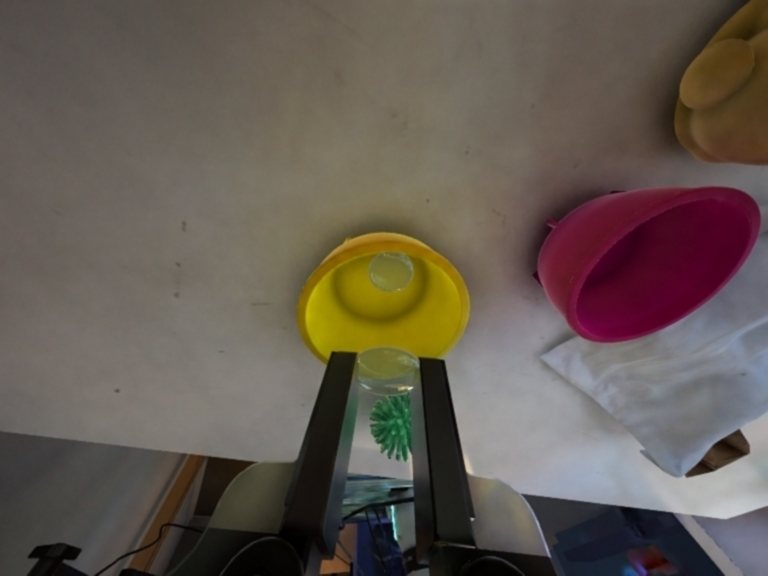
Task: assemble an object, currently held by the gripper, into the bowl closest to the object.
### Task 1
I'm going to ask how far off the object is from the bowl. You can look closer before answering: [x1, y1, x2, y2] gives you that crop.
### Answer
[160, 140, 490, 470]
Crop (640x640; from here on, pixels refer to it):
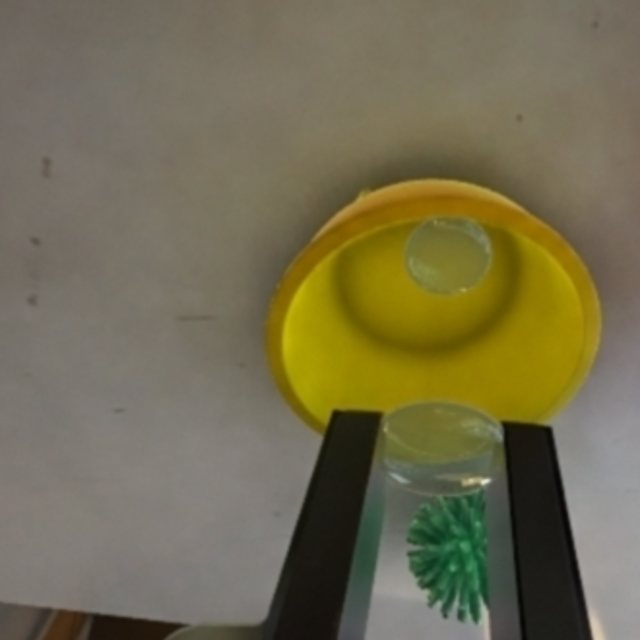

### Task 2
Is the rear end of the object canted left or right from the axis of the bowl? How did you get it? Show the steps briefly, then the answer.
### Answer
Leading end at (441, 431)
10 mm back along its center line: (437, 497)
If it were straight, that would be at (448, 490)
The difference has a component of 11.5 px left
At about 7.37 px/mm, that's 11.5 / 7.37 = 1.6 mm
Its rear end leans asin(1.6 / 10) = 9° that way, so its leading end points right
So: Left

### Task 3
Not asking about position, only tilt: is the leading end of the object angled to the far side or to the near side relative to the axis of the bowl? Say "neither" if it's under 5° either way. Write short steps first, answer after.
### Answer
If it were straight, the object would be seen about 49° from end-on
It's seen about 59° from end-on
Its rear end leans 59 - 49 = 10° to the far side, so its leading end points to the near side
So: Near side

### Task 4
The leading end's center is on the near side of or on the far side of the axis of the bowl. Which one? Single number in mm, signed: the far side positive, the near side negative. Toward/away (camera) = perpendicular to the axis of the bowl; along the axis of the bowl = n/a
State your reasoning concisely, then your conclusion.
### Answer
Leading end at (441, 431), bowl at (436, 356)
Gap along the axis ≈ 15.0 mm
Pushed straight in, it lands at (433, 366)
Its miss has a component of 9.1 px to the far side
Scale that way ≈ 4.25 px/mm
Offset = 9.1 / 4.25 = 2.1 mm
So: 2.1
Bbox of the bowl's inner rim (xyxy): [283, 217, 584, 455]
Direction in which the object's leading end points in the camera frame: [0.06, -0.66, 0.75]
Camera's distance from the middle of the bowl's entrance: 8.2 cm
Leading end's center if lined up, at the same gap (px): (444, 421)
